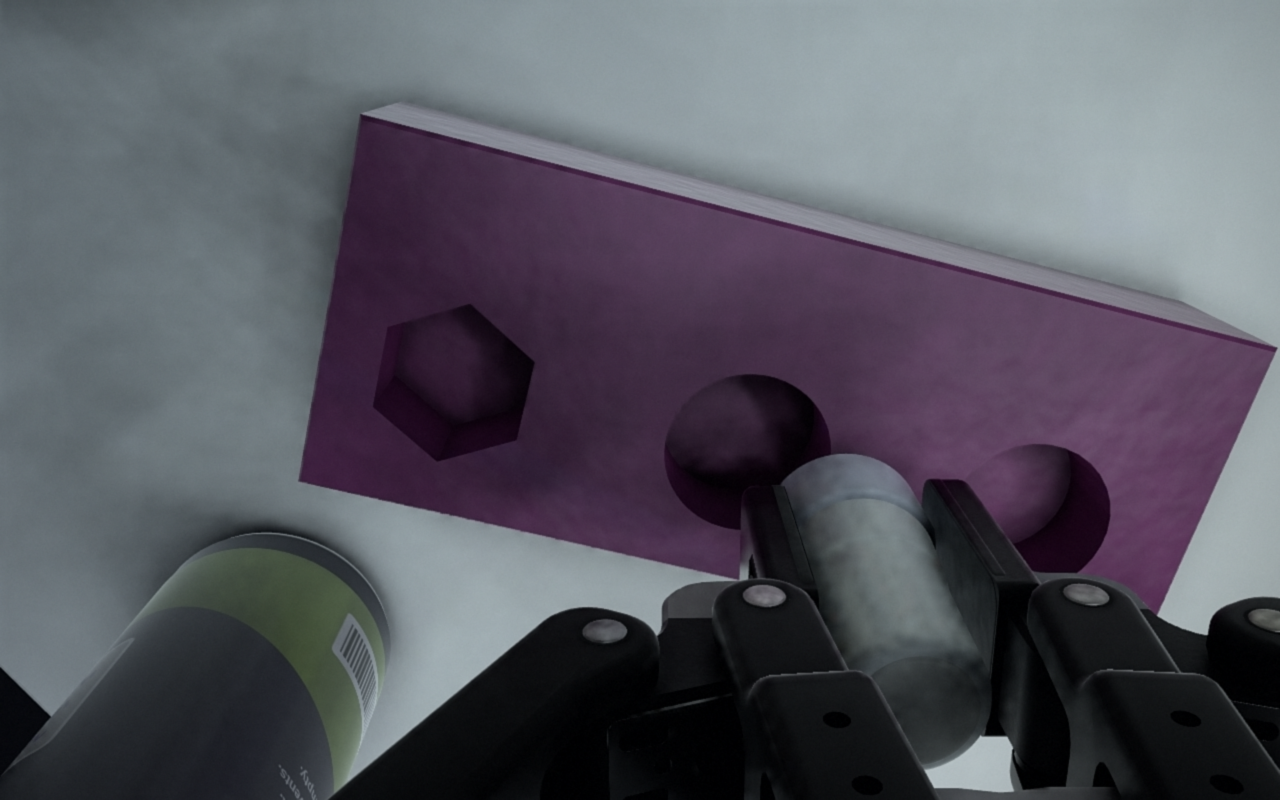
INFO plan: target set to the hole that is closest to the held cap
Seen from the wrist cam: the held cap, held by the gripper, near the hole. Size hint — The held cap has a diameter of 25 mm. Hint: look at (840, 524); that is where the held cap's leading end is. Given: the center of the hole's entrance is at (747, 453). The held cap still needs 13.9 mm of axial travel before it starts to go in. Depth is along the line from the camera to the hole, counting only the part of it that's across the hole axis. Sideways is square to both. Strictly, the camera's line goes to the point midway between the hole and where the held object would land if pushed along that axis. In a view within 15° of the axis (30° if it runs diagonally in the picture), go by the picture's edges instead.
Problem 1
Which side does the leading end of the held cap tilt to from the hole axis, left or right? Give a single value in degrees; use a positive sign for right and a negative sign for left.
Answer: 1

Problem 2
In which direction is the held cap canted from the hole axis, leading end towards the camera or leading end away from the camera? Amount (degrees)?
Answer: 0°

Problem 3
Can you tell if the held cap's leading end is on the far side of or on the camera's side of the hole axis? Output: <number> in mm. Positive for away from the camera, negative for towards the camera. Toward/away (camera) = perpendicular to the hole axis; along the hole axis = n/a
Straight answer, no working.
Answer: 11

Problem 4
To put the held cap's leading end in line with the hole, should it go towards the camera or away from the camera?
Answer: towards
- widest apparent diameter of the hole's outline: 168 px
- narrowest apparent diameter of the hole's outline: 154 px
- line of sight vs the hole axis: 22°
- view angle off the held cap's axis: 27°
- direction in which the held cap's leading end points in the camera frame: [0.00, -0.32, 0.95]
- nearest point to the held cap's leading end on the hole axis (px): (756, 485)
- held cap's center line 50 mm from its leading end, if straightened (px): (917, 702)
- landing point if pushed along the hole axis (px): (826, 490)
